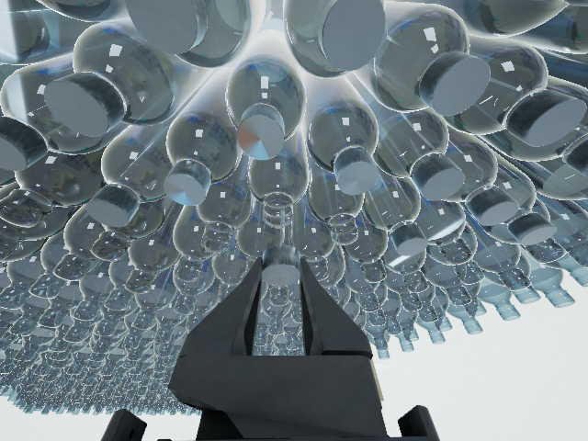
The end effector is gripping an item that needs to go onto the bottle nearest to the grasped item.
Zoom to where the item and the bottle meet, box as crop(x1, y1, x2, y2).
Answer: crop(230, 180, 340, 290)
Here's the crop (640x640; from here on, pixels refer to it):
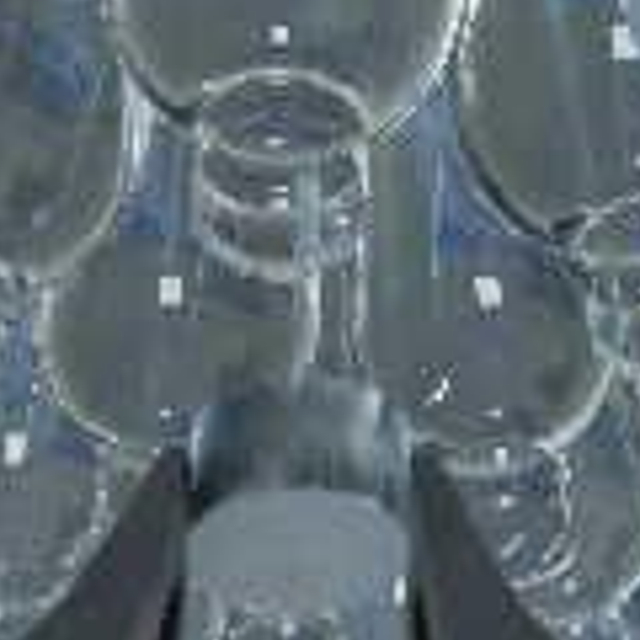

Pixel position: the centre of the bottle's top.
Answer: (277, 221)

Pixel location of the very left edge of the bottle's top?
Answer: (189, 220)

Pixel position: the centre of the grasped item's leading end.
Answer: (301, 441)

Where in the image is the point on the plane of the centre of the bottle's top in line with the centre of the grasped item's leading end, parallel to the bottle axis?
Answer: (302, 265)

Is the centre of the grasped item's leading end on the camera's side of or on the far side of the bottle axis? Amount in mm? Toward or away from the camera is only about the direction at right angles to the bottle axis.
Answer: Far side, 8.9 mm

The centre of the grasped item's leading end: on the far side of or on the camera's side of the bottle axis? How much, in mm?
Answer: Far side, 8.9 mm

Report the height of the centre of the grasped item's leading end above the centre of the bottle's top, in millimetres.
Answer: 31.3 mm

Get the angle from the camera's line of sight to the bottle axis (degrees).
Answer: 45°

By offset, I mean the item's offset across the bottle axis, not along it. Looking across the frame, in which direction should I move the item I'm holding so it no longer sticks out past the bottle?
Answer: To the left.

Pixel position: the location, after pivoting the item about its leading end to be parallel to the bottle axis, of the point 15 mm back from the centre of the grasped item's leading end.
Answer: (301, 543)

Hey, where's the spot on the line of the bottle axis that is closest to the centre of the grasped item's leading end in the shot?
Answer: (273, 399)

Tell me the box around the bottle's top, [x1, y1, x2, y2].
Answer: [189, 157, 363, 280]
